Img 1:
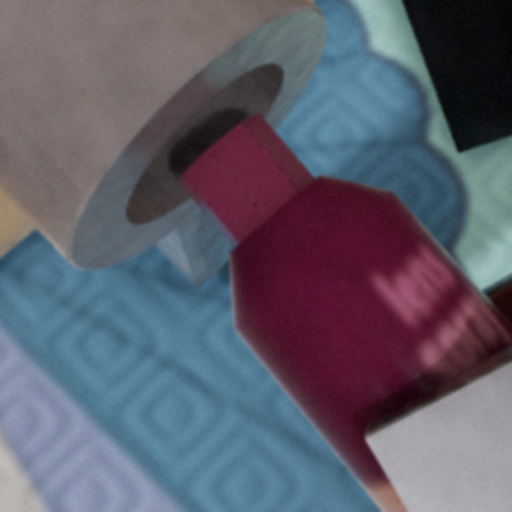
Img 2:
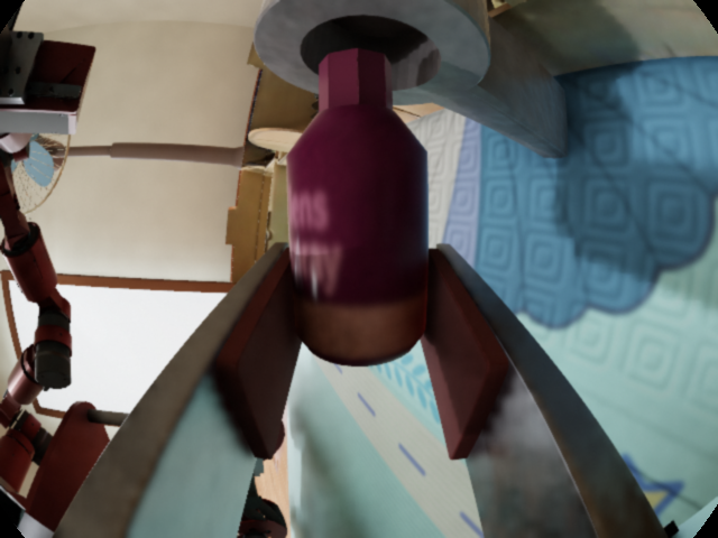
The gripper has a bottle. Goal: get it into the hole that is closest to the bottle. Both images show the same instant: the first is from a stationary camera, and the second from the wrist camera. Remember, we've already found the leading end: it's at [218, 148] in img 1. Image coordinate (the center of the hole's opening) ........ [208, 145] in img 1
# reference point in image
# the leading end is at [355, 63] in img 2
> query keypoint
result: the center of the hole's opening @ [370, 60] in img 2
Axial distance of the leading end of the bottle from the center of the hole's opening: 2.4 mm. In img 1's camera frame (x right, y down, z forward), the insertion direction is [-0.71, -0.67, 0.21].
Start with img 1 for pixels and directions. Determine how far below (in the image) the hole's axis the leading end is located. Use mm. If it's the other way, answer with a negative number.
-1

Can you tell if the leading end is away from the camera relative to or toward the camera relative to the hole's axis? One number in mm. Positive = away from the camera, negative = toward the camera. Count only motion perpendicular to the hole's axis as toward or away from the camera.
-3

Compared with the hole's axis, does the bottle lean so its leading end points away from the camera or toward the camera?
toward

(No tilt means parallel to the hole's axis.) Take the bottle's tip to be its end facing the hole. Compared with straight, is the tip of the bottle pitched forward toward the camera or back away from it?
The tip is pitched forward toward the camera.
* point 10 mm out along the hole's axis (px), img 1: [253, 189]
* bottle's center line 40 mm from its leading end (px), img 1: [394, 353]
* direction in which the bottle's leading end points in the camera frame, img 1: [-0.65, -0.76, 0.07]
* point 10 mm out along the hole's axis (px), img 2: [365, 95]
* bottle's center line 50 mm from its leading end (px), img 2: [360, 281]
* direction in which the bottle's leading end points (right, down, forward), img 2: [-0.02, -0.97, -0.25]
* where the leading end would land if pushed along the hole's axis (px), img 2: [356, 55]
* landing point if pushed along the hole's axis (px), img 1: [207, 137]
